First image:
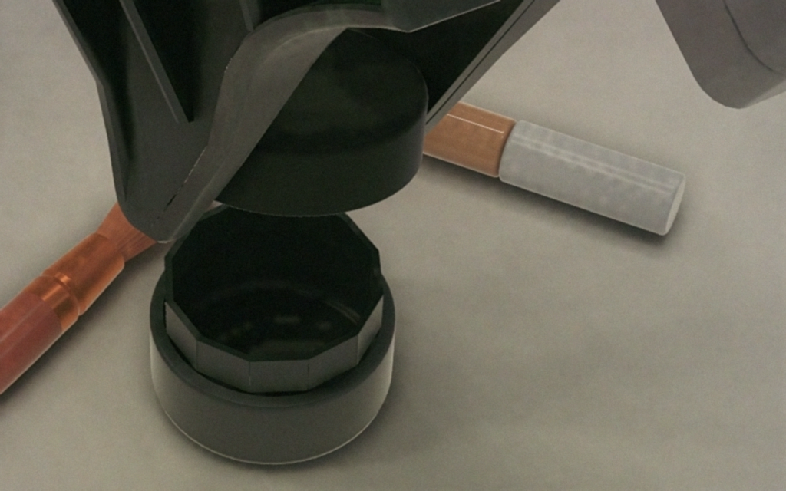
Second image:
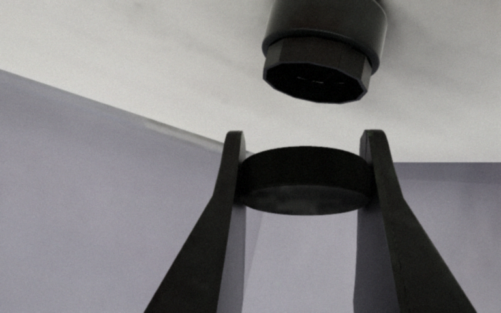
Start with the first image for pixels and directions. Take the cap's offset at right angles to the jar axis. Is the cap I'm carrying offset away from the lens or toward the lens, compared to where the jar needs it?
It's offset away from the lens.

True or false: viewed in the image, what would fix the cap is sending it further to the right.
False

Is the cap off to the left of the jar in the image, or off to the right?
It's off to the right.

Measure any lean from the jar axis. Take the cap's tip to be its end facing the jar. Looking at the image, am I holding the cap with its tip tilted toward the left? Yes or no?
Yes

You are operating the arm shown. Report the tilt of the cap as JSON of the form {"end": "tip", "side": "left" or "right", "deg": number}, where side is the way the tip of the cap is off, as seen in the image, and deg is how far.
{"end": "tip", "side": "left", "deg": 2}

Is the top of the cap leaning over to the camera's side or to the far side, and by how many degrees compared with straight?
To the far side, 16 degrees.

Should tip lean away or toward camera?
away

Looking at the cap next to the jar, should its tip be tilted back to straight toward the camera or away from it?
Its tip should be tilted back away from the camera.
